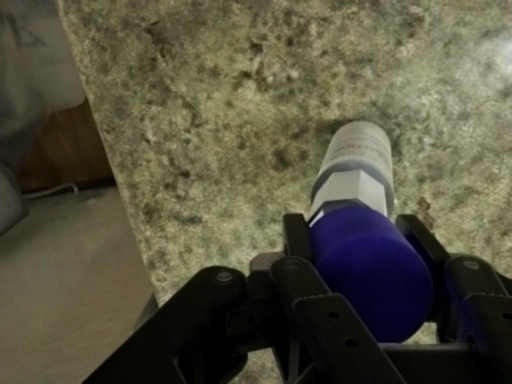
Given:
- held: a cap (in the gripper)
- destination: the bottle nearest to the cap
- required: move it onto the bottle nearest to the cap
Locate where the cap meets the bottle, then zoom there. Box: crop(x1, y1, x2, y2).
crop(260, 150, 440, 330)
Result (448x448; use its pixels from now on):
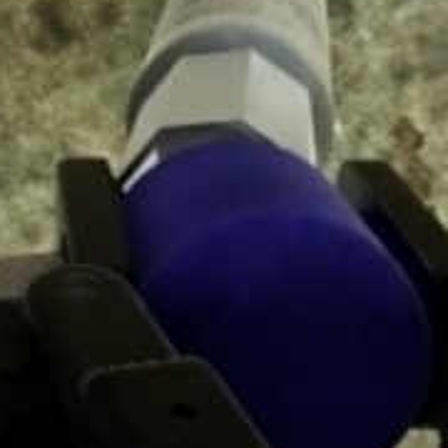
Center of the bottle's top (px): (213, 212)
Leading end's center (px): (227, 261)
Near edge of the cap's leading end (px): (240, 139)
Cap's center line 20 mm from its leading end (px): (258, 322)
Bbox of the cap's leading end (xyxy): [100, 139, 355, 376]
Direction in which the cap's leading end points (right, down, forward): [0.01, -0.25, 0.97]
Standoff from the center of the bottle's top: 7.4 mm
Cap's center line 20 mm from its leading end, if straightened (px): (219, 336)
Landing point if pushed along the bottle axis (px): (230, 237)
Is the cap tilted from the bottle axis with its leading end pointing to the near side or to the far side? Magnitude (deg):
Far side, 7.4°
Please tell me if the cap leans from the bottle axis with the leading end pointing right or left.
Left
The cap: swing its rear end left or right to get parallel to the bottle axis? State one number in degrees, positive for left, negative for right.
13.1
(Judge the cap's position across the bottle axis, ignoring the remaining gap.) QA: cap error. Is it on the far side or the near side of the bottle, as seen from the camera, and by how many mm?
Far side, 3.6 mm
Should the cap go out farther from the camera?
No
